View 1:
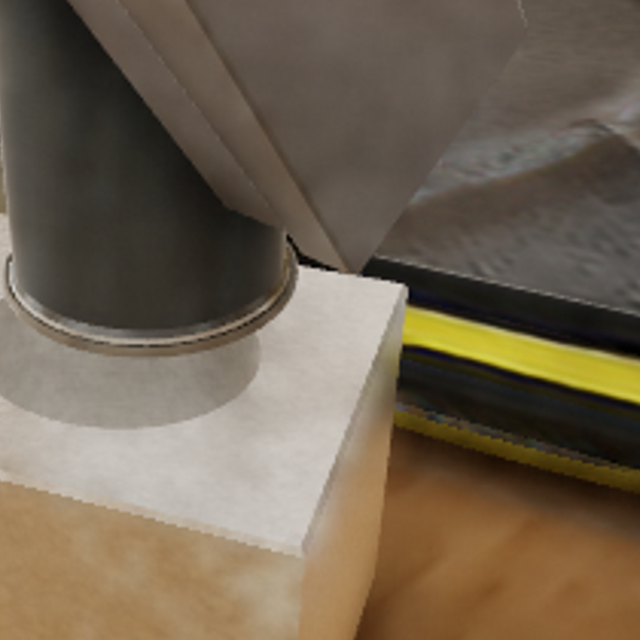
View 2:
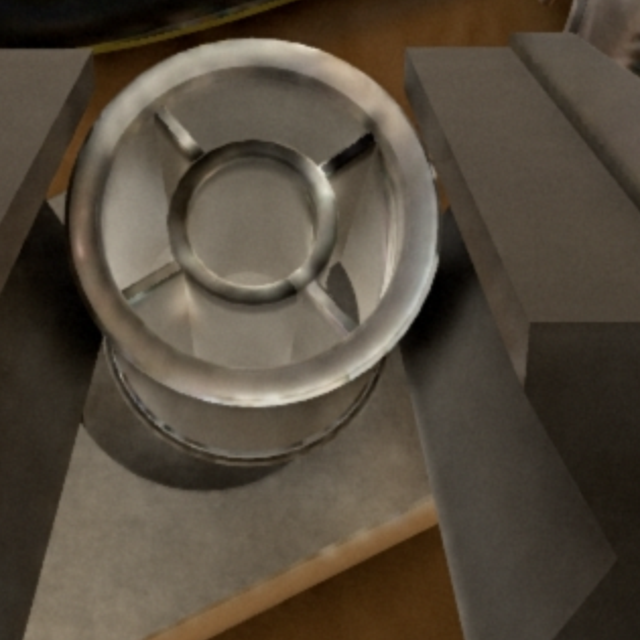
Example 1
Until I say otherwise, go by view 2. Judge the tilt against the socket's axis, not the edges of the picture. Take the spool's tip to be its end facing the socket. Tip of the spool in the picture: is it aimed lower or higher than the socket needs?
higher

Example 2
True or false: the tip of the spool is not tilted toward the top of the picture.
False

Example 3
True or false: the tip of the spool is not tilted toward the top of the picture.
False

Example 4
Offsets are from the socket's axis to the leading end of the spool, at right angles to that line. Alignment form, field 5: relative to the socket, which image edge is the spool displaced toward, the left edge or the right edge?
Right edge

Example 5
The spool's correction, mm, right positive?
-3.9 mm

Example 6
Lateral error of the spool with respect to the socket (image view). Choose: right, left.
Right
